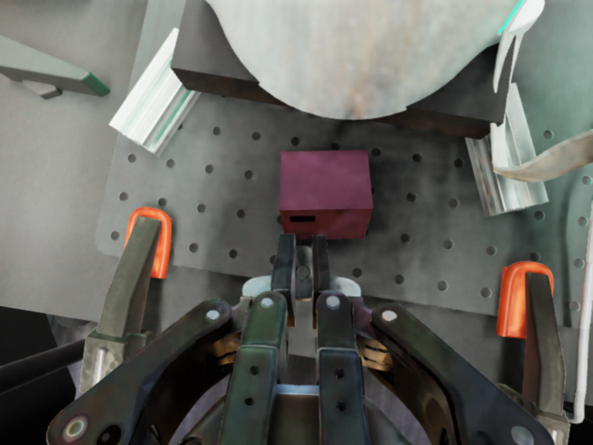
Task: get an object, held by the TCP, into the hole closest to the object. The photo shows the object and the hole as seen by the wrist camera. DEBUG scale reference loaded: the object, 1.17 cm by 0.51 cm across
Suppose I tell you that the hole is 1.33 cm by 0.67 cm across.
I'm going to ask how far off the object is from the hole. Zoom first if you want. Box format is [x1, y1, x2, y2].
[230, 170, 360, 300]
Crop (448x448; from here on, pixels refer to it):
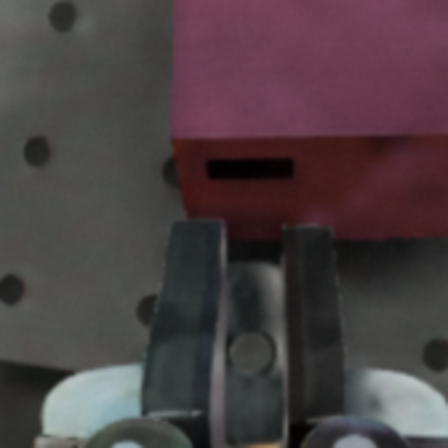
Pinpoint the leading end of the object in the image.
(250, 264)
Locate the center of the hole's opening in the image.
(250, 169)
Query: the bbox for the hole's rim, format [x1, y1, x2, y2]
[204, 157, 294, 179]
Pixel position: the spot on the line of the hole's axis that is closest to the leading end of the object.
(250, 282)
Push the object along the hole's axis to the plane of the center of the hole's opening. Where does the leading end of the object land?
(250, 148)
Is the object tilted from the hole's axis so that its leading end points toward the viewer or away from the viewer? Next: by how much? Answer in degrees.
8 degrees toward
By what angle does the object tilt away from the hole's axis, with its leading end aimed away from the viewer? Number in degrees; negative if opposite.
-8
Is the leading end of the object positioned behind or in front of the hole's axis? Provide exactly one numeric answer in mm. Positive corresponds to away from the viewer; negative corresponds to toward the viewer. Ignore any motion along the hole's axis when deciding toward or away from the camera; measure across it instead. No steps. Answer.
-6.5
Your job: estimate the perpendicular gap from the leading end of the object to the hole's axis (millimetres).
6.5
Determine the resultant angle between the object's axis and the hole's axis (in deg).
8
